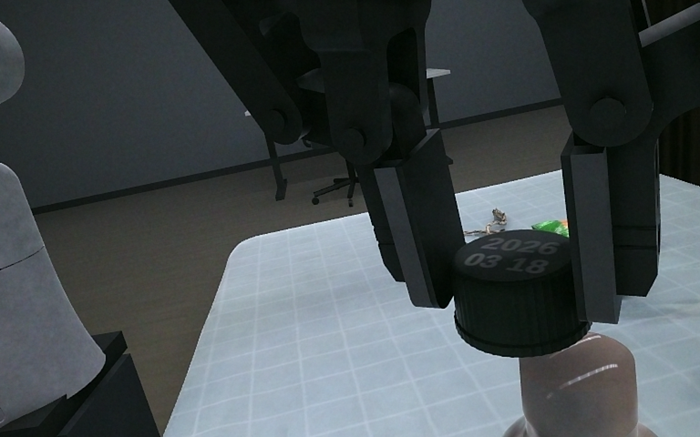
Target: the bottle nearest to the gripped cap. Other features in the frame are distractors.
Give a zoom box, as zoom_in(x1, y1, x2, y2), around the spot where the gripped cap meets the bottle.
zoom_in(320, 57, 700, 437)
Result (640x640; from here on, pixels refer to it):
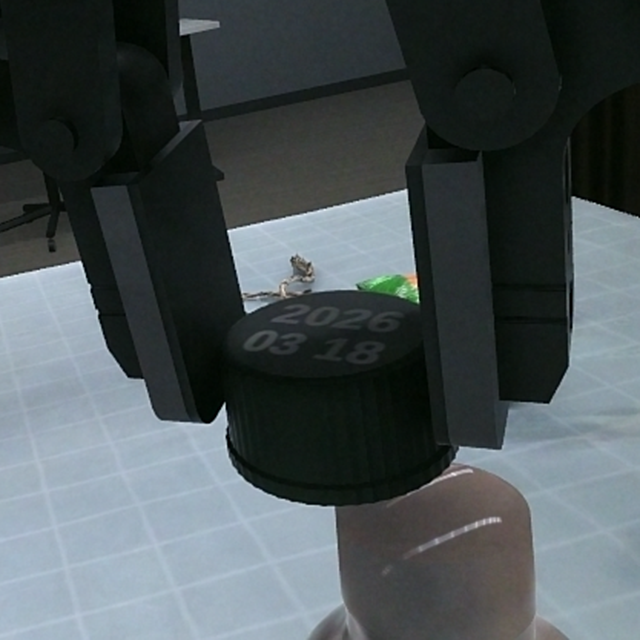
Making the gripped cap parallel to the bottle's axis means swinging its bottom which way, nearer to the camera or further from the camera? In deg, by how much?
3° nearer
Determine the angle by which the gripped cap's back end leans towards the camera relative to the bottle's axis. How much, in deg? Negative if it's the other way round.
3
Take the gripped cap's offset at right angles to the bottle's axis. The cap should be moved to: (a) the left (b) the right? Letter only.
b
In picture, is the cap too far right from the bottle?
No
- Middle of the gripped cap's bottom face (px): (339, 439)
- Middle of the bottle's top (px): (428, 507)
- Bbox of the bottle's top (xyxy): [334, 460, 530, 563]
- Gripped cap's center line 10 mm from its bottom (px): (330, 376)
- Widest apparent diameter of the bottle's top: 196 px
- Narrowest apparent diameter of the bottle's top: 103 px
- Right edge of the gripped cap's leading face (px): (459, 434)
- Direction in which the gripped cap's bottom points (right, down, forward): [0.22, 0.91, 0.34]
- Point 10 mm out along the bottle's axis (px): (423, 443)
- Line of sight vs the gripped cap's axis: 57°
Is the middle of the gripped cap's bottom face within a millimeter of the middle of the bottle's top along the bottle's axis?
No
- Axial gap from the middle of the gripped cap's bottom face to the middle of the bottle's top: 11.0 mm
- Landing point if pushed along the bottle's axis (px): (347, 508)
